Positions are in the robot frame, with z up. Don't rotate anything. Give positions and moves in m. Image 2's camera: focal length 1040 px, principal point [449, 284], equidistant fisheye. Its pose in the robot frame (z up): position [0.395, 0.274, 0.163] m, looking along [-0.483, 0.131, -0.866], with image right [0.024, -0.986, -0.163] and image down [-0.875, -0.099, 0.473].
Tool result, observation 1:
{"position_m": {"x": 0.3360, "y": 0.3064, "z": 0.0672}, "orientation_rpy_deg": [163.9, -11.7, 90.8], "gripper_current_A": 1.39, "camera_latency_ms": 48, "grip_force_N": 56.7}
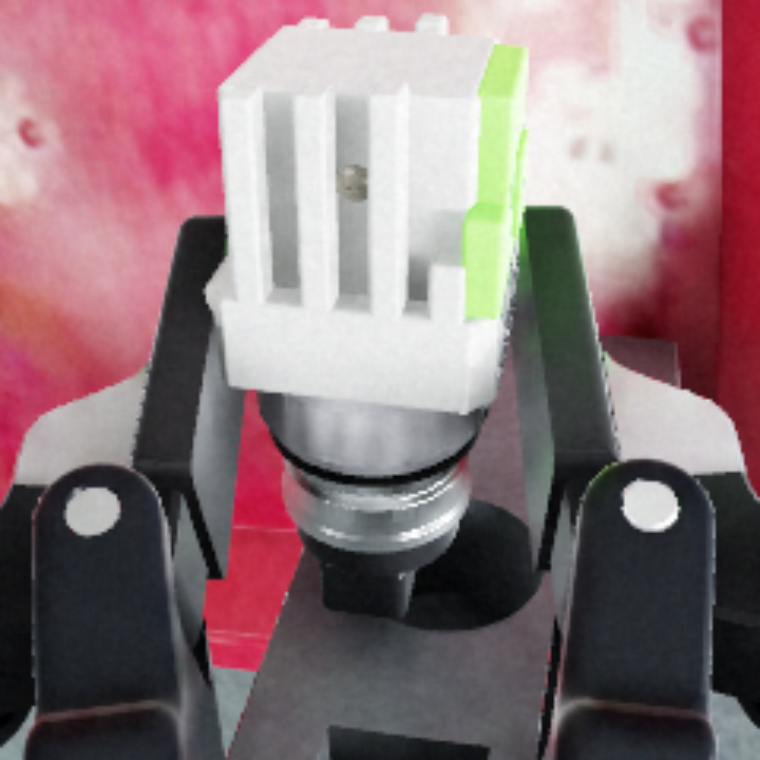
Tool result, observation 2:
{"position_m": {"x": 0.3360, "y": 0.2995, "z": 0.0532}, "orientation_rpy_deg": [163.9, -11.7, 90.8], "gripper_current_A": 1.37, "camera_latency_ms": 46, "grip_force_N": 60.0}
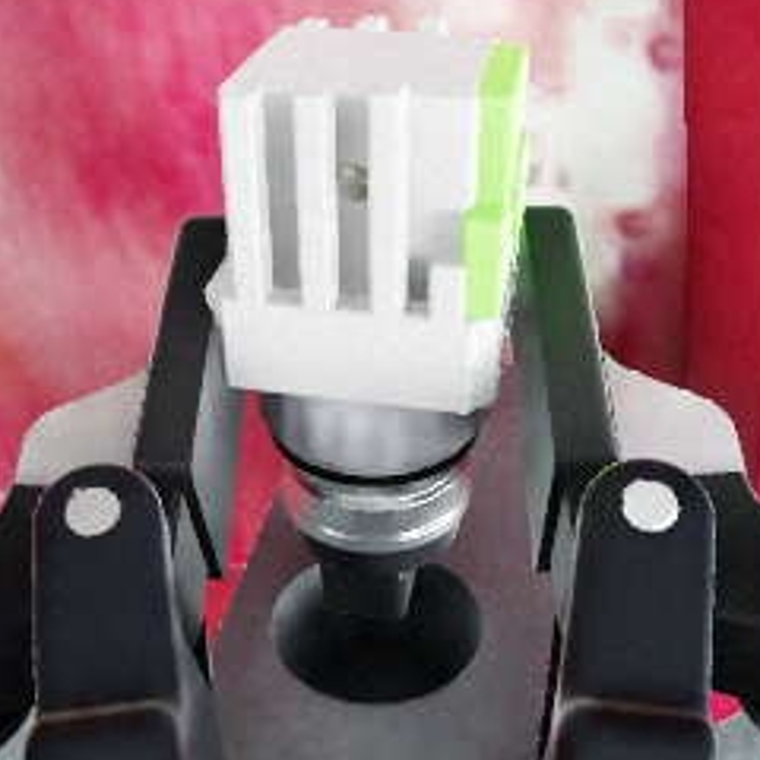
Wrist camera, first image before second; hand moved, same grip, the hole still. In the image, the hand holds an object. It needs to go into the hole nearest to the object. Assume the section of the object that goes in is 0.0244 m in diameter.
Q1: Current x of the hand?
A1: 0.3360 m
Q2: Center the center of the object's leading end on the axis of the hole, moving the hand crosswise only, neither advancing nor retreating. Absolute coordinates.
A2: {"x": 0.3360, "y": 0.2978, "z": 0.0620}
